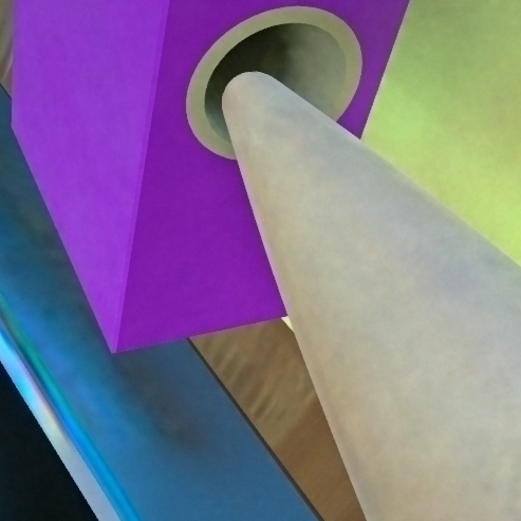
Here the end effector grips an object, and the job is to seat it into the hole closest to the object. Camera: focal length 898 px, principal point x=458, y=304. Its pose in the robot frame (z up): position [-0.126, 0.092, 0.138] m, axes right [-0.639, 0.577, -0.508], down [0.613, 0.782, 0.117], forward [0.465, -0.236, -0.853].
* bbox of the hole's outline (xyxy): [205, 22, 346, 147]
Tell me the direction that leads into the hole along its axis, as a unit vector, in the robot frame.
[0.09, -0.97, -0.21]
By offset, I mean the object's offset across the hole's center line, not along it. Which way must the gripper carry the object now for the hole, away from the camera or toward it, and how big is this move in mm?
Away from the camera, 9 mm.
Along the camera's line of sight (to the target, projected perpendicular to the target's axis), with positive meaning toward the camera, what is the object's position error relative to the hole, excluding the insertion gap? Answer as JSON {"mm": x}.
{"mm": 9}
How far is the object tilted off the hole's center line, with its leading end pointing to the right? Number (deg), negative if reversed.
-1.4
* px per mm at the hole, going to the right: 10.3
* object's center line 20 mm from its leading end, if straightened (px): x=346, y=248
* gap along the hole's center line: 6 mm
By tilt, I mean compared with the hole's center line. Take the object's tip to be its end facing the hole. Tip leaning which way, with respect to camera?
Toward the camera.
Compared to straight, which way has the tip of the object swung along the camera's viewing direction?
Toward the camera
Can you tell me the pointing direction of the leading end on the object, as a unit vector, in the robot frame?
[0.04, -0.99, -0.09]
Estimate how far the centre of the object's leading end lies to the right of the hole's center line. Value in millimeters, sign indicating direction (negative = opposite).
-3
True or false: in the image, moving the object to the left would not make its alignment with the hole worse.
False
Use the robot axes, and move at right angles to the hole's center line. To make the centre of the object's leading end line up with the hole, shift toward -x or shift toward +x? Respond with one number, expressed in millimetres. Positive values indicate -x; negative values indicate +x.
-3
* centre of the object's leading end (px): x=239, y=82
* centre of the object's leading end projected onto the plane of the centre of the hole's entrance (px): x=213, y=41
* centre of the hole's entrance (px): x=277, y=88
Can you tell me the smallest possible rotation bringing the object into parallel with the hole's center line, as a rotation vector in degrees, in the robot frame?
[7, 0, 3]
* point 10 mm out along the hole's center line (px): x=323, y=156
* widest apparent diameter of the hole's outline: 153 px
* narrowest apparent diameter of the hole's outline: 111 px
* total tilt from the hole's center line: 7.6°
